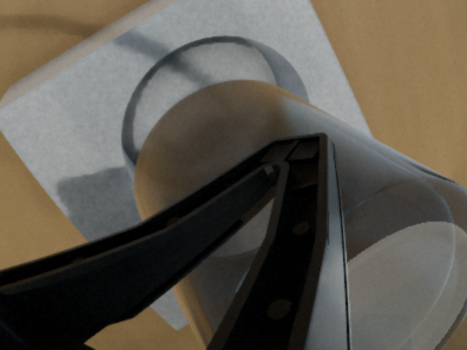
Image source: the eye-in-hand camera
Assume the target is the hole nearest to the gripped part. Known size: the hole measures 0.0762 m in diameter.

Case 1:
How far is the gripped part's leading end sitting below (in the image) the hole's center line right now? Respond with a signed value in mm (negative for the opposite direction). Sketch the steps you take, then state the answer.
Leading end at (235, 177), hole at (222, 135)
Gap along the axis ≈ 15.9 mm
Pushed straight in, it lands at (221, 161)
Its miss has a component of 26.0 px down in the image
Scale that way ≈ 2.39 px/mm
Offset = 26.0 / 2.39 = 10.9 mm
=> 10.9
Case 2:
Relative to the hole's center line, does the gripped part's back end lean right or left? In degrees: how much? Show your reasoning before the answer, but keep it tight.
Leading end at (235, 177)
50 mm back along its center line: (303, 250)
If it were straight, that would be at (300, 252)
The difference has a component of 3.4 px right
At about 3.54 px/mm, that's 3.4 / 3.54 = 1.0 mm
Its back end leans asin(1.0 / 50) = 1° that way, so its leading end points left
=> right, 1°
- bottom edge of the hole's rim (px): (223, 220)
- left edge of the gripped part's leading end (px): (133, 191)
